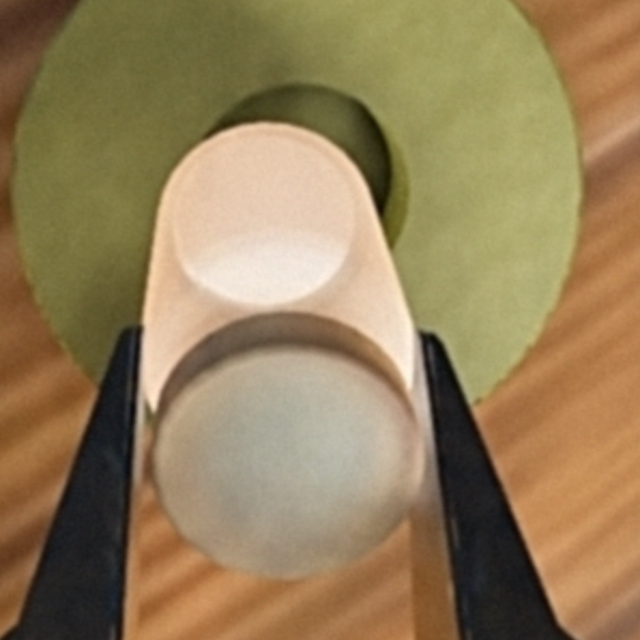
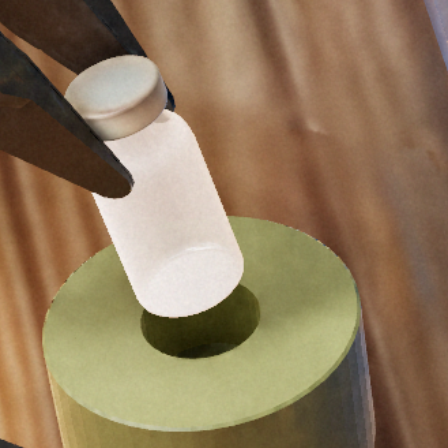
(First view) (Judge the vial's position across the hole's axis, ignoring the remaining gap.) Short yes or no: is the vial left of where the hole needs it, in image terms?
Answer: Yes
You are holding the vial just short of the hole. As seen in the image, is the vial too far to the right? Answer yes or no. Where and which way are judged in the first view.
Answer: No
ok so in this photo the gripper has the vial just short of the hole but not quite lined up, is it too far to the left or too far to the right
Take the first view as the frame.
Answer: too far to the left
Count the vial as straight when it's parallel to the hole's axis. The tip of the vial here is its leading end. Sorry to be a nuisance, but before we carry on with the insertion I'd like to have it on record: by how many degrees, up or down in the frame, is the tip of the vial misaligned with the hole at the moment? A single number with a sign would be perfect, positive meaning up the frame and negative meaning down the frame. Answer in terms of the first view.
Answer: +10.9°
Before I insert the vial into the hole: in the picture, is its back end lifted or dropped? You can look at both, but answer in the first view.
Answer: Dropped
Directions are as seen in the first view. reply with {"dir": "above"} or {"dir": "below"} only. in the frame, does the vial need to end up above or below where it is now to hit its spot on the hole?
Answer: {"dir": "above"}
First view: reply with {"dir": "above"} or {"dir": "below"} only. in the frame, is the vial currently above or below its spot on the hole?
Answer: {"dir": "below"}
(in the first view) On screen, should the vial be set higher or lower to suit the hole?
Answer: higher
